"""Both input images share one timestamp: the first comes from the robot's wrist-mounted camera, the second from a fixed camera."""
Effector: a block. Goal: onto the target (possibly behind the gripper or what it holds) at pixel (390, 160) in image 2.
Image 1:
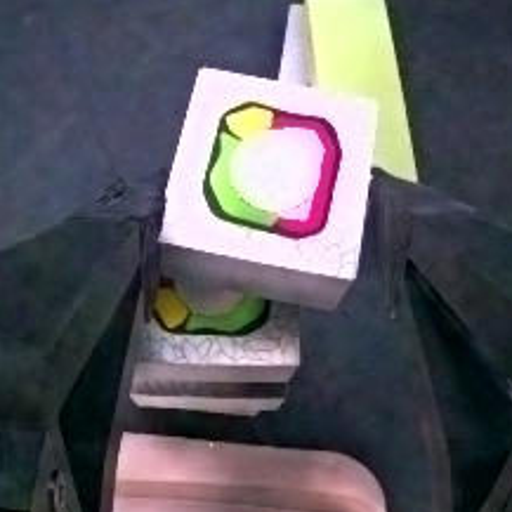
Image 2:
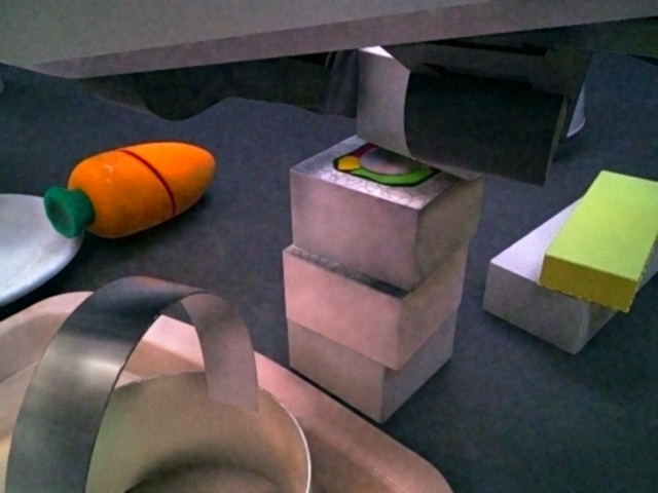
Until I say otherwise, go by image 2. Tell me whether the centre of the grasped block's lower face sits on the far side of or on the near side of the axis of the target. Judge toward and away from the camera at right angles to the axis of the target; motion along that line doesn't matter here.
Far side
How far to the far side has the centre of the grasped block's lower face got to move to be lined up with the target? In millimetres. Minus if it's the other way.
-7.6
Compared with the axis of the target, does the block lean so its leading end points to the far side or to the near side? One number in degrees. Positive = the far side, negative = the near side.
1
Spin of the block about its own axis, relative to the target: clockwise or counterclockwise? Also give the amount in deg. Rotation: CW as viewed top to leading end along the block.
11 deg clockwise
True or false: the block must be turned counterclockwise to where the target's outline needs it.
True
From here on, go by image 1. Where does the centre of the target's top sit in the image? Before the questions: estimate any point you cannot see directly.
(211, 280)
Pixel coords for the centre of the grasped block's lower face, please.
(264, 213)
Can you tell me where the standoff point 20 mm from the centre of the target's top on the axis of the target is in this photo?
(211, 249)
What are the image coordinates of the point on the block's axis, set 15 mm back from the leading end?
(269, 185)
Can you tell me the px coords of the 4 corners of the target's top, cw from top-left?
(128, 198), (298, 202), (302, 366), (116, 361)
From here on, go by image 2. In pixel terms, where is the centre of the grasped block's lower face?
(456, 139)
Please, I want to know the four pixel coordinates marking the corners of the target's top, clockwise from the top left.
(286, 166), (368, 125), (489, 154), (419, 208)
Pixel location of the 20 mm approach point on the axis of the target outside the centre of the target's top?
(393, 83)
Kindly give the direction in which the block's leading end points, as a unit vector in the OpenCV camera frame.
[0.02, 0.85, 0.53]
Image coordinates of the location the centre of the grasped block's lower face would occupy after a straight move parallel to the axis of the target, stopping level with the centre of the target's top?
(454, 153)
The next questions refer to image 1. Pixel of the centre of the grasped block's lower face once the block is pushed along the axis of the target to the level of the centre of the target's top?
(263, 219)
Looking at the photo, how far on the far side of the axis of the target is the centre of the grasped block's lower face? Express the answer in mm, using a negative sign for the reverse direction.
15.3
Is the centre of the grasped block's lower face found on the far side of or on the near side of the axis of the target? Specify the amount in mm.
15.3 mm to the far side
